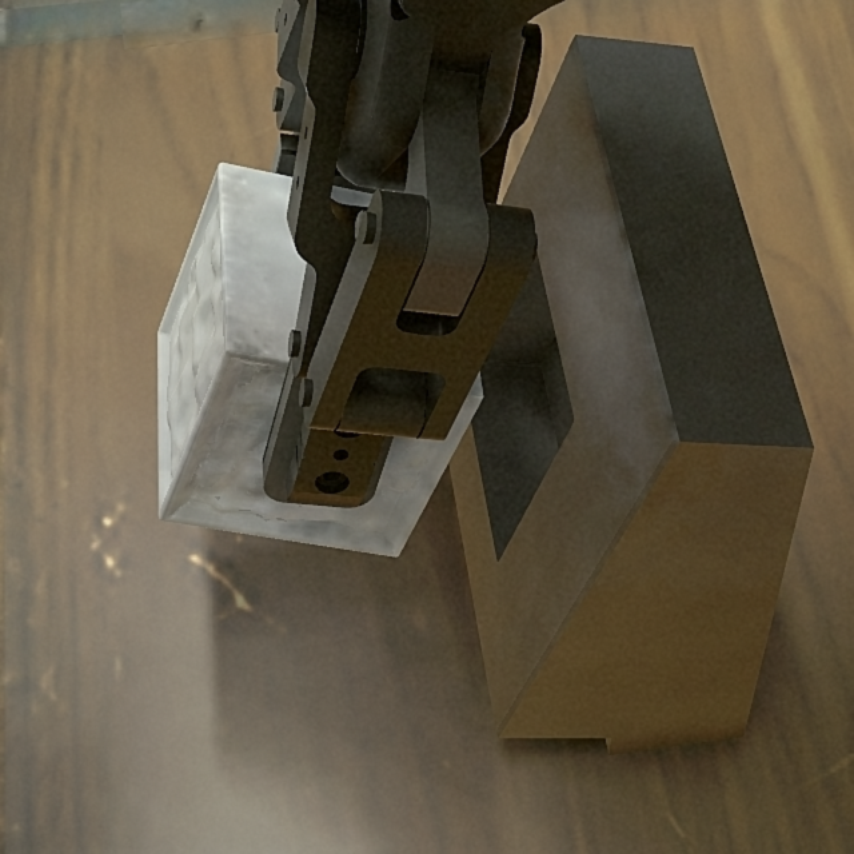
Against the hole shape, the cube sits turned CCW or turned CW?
CCW
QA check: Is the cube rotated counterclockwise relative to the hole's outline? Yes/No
Yes
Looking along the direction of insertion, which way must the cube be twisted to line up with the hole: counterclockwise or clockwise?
clockwise
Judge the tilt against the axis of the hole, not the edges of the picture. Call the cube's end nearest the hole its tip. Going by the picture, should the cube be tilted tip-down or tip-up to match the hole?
tip-up
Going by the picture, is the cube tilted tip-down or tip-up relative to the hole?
tip-down
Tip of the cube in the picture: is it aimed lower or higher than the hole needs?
lower
